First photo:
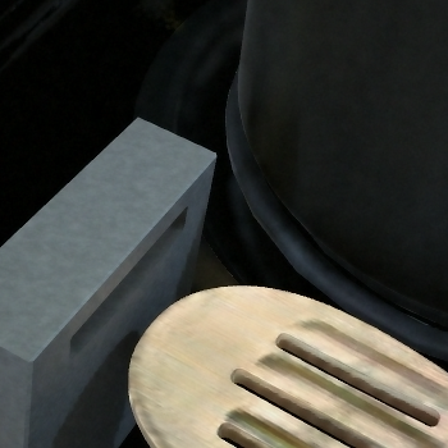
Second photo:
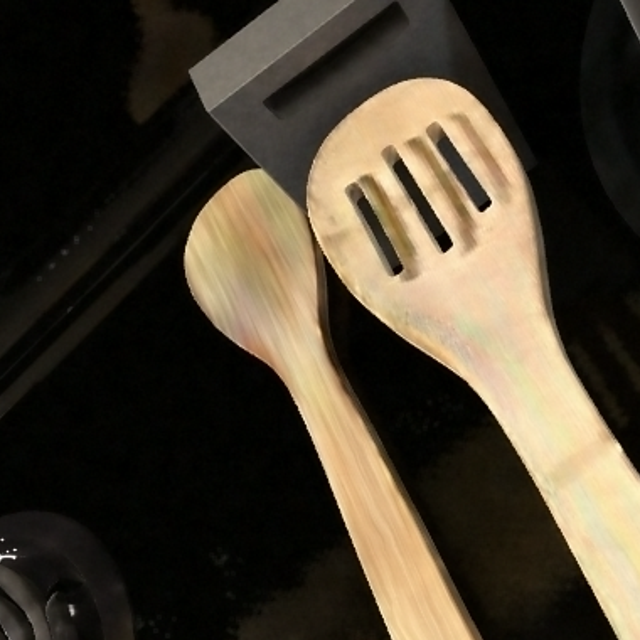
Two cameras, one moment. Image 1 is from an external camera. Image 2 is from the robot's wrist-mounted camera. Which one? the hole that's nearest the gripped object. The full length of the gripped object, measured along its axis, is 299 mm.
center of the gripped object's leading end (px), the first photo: (147, 332)
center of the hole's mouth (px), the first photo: (131, 282)
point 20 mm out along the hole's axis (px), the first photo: (214, 324)
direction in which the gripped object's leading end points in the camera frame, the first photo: [-0.88, -0.39, 0.28]
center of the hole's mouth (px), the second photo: (339, 65)
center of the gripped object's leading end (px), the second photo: (365, 110)
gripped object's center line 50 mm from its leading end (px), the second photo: (427, 213)
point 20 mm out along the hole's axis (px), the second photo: (362, 103)
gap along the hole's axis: 6.1 mm
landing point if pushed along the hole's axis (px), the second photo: (359, 99)
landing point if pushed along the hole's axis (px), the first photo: (123, 320)
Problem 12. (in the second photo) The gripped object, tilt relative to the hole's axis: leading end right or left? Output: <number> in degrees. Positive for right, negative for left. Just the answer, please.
0
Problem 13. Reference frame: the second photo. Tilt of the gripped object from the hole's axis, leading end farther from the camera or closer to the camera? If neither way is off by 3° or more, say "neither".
neither
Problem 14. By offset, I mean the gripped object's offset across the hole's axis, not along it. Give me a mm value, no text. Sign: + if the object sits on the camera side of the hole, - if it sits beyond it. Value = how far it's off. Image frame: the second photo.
-11.3
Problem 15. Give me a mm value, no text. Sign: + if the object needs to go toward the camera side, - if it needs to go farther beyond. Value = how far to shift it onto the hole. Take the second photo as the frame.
11.3
